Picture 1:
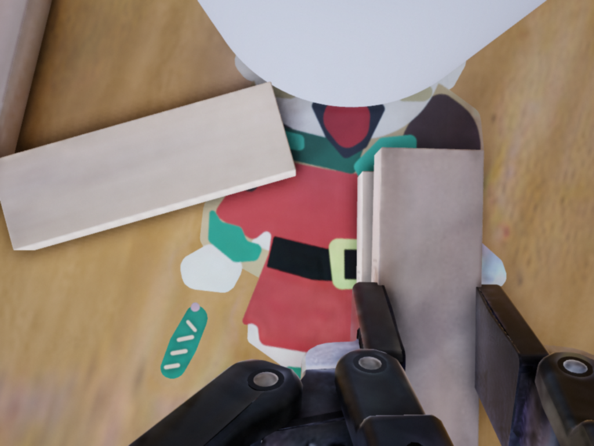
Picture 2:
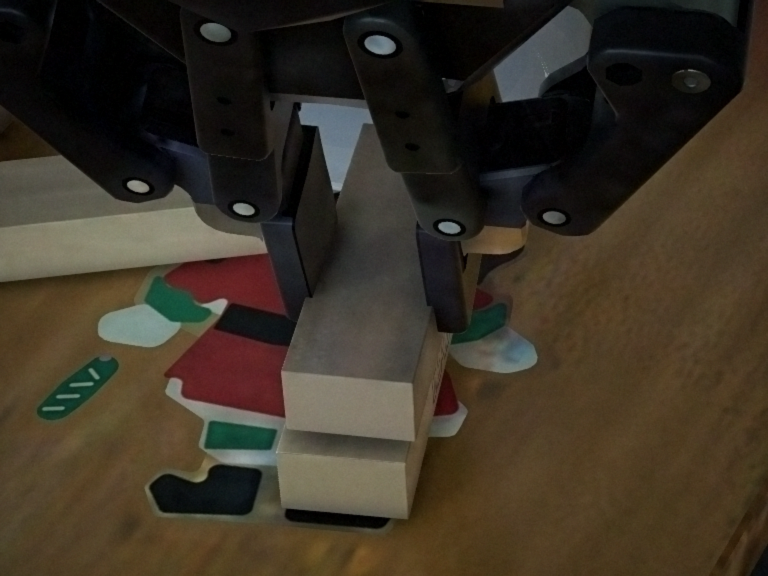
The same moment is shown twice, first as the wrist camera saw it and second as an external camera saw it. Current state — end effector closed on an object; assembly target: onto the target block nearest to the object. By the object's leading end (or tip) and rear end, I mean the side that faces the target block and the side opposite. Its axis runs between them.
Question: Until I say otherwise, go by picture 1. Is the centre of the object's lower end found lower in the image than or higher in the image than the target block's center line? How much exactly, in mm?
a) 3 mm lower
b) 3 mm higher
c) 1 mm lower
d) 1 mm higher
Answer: b
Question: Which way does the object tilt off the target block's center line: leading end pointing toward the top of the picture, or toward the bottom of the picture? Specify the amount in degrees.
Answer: Up, 1°
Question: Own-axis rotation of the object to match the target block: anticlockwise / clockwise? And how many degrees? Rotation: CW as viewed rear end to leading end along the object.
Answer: Anticlockwise, 1°
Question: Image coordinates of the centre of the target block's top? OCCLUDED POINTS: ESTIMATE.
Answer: (407, 318)
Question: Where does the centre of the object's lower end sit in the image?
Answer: (418, 307)
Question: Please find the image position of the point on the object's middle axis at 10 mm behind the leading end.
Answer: (425, 311)
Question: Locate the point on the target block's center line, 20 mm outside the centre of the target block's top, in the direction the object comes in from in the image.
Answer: (421, 327)
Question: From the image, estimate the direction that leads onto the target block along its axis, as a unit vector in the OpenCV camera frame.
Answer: [0.00, 0.04, 1.00]
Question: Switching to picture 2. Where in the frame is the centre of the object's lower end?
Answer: (389, 301)
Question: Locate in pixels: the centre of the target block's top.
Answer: (377, 325)
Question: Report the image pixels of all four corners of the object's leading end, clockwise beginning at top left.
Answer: (366, 178), (481, 187), (415, 442), (286, 430)
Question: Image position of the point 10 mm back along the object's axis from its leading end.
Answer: (387, 261)
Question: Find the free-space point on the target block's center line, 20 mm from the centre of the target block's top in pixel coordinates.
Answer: (371, 243)
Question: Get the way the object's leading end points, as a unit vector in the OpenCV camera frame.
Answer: [0.05, 0.77, 0.64]
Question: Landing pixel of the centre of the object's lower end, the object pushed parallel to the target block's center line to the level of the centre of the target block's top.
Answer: (390, 315)
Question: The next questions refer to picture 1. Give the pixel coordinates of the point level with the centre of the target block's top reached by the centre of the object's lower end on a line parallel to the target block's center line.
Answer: (415, 306)
